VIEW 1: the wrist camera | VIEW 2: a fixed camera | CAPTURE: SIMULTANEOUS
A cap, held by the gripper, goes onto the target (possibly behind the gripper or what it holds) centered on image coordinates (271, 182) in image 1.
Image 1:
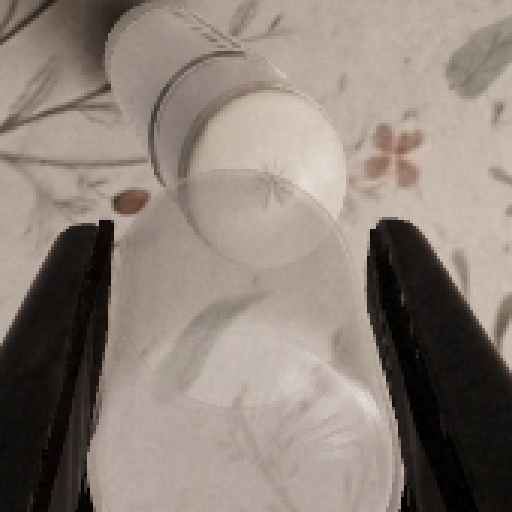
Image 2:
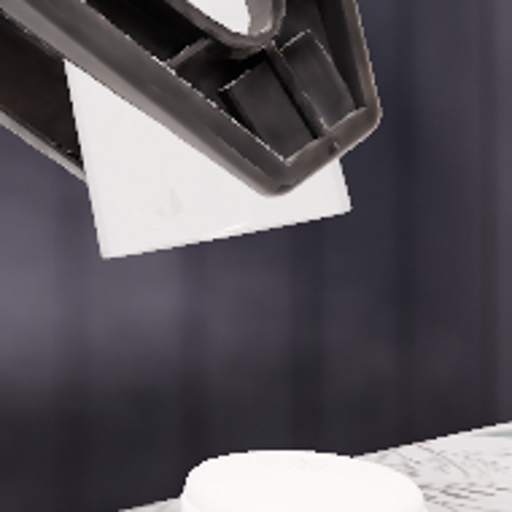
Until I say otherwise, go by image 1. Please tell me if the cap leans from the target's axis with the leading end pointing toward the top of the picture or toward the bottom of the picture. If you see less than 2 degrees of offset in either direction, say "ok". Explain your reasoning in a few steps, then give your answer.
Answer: Leading end at (234, 290)
20 mm back along its center line: (242, 428)
If it were straight, that would be at (291, 389)
The difference has a component of 38.8 px toward the bottom of the picture
At about 12.97 px/mm, that's 38.8 / 12.97 = 3.0 mm
Its tail end leans asin(3.0 / 20) = 9° that way, so its leading end points toward the top of the picture
Final answer: up
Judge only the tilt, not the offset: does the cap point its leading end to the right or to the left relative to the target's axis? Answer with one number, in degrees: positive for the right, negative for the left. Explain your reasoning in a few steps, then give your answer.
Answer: Leading end at (234, 290)
20 mm back along its center line: (242, 428)
If it were straight, that would be at (291, 389)
The difference has a component of 47.3 px to the left
At about 11.52 px/mm, that's 47.3 / 11.52 = 4.1 mm
Its tail end leans asin(4.1 / 20) = 12° that way, so its leading end points to the right
Final answer: 12
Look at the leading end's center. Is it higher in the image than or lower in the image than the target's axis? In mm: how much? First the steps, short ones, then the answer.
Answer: Leading end at (234, 290), target at (271, 182)
Gap along the axis ≈ 21.4 mm
Pushed straight on, it lands at (194, 219)
Its miss has a component of 32.0 px toward the bottom of the picture
Scale that way ≈ 8.24 px/mm
Offset = 32.0 / 8.24 = 3.9 mm
Final answer: 3.9 mm lower
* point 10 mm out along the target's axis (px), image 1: (294, 208)
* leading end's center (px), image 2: (225, 234)
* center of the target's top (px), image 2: (302, 463)
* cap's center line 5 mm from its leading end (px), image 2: (214, 187)
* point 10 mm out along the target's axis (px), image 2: (301, 362)
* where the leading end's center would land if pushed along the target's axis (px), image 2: (226, 439)
